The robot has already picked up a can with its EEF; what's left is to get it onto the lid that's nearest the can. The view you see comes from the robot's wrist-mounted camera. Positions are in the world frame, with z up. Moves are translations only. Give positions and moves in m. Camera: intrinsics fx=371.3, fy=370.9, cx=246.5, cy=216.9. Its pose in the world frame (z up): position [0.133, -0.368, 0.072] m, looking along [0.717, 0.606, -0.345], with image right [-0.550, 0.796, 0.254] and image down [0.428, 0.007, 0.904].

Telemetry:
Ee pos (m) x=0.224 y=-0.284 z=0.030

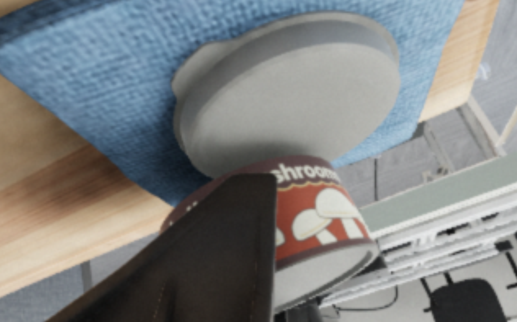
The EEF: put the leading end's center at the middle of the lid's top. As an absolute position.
x=0.191 y=-0.288 z=0.020
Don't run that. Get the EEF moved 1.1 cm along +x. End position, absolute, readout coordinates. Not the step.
x=0.235 y=-0.284 z=0.030
